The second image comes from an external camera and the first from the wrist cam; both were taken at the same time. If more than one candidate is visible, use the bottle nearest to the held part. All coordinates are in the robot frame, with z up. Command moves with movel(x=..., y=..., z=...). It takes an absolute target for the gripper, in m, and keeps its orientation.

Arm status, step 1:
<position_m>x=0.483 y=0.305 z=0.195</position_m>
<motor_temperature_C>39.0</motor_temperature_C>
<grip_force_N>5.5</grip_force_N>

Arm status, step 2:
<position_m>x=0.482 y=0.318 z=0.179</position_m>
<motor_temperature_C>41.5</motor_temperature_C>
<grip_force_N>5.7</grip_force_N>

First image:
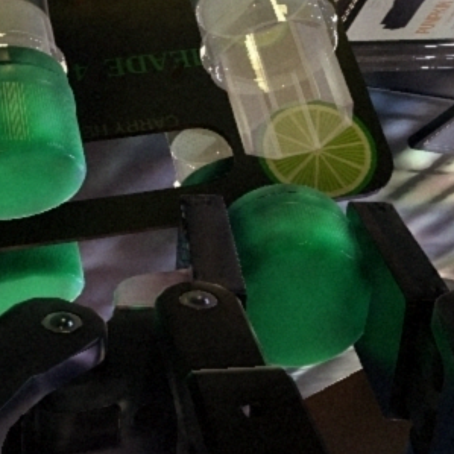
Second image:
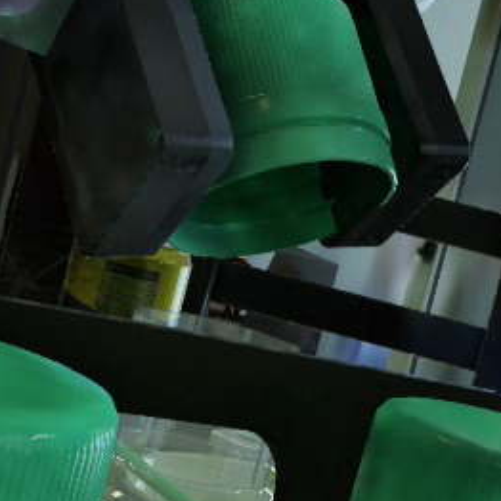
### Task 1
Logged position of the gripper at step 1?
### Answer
x=0.483 y=0.305 z=0.195
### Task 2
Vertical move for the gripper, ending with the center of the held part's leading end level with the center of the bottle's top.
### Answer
movel(x=0.482, y=0.318, z=0.164)
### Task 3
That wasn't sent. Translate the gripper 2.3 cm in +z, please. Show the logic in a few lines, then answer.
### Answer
Now at x=0.482 y=0.318 z=0.179
Move by x=0.000 y=0.000 z=0.023
x: 0.482 + 0.000 = 0.482
y: 0.318 + 0.000 = 0.318
z: 0.179 + 0.023 = 0.202
Answer: movel(x=0.482, y=0.318, z=0.202)
